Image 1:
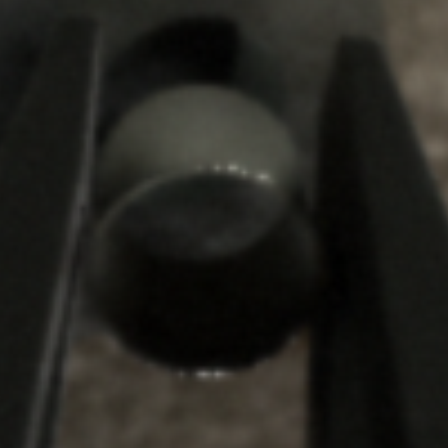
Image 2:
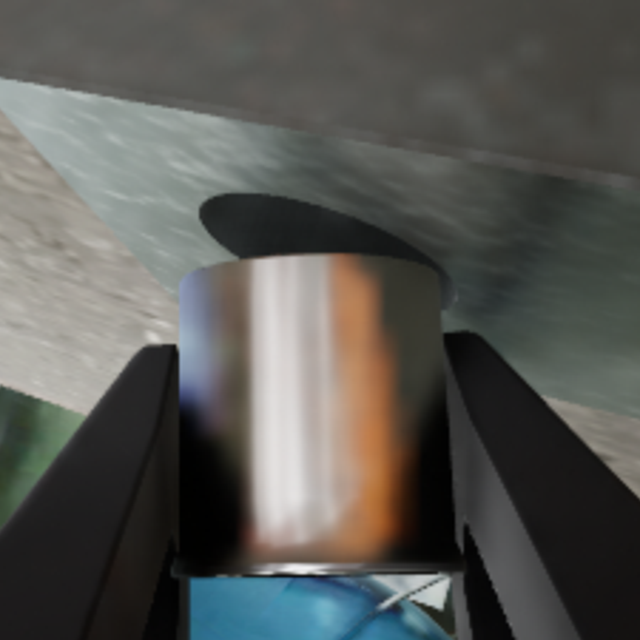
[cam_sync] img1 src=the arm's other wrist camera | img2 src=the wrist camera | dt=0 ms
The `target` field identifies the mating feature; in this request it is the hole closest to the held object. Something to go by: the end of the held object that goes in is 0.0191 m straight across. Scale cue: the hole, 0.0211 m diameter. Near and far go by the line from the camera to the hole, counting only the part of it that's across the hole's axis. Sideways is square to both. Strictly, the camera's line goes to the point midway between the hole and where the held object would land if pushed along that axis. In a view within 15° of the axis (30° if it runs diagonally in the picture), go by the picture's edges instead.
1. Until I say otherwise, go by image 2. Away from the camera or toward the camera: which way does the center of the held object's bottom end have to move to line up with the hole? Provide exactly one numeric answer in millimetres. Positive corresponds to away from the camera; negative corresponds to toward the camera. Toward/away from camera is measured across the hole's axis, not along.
4.8

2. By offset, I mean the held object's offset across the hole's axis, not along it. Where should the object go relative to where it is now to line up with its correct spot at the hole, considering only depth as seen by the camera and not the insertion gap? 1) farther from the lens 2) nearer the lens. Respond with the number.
1

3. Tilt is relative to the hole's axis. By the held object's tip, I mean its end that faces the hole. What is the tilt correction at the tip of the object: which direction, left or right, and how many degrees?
Right, 21°

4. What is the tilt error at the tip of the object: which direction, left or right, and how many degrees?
Left, 21°

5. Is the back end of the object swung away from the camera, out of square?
Yes

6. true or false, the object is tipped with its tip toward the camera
true
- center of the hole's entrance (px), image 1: (187, 115)
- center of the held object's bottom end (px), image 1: (198, 177)
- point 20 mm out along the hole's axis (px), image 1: (270, 221)
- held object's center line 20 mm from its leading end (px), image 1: (205, 272)
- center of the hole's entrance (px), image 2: (325, 256)
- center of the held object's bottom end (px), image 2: (308, 281)
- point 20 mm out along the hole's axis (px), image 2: (239, 507)
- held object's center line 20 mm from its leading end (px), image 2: (318, 569)
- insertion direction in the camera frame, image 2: [0.33, -0.85, 0.41]
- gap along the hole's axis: 3.8 mm
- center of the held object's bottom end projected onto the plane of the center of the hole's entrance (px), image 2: (324, 235)
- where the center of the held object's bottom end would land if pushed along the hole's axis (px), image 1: (184, 157)

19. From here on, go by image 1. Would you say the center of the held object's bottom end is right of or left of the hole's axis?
left

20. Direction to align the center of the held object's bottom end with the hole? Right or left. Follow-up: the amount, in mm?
right, 2.7 mm

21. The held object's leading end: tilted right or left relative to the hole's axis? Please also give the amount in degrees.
right, 12°
